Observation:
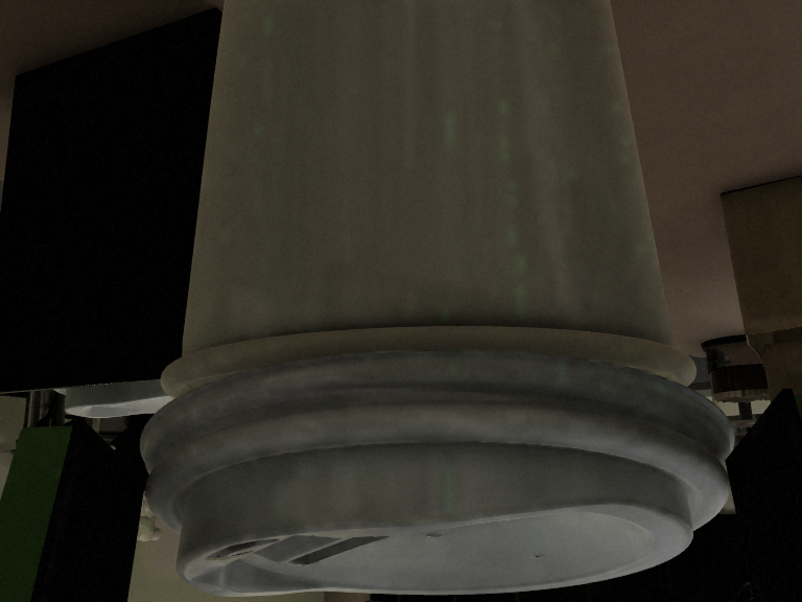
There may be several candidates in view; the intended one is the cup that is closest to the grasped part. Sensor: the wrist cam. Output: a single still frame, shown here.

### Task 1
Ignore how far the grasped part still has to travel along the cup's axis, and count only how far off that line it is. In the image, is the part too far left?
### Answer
No
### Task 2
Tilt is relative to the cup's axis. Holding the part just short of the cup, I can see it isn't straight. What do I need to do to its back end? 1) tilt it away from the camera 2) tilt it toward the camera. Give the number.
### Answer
1
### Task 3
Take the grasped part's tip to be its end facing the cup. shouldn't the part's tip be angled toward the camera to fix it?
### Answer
yes
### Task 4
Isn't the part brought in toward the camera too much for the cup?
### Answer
Yes
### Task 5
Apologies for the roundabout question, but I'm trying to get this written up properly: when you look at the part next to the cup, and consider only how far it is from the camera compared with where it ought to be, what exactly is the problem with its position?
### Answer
It's too close to the camera
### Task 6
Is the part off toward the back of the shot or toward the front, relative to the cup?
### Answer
Toward the front
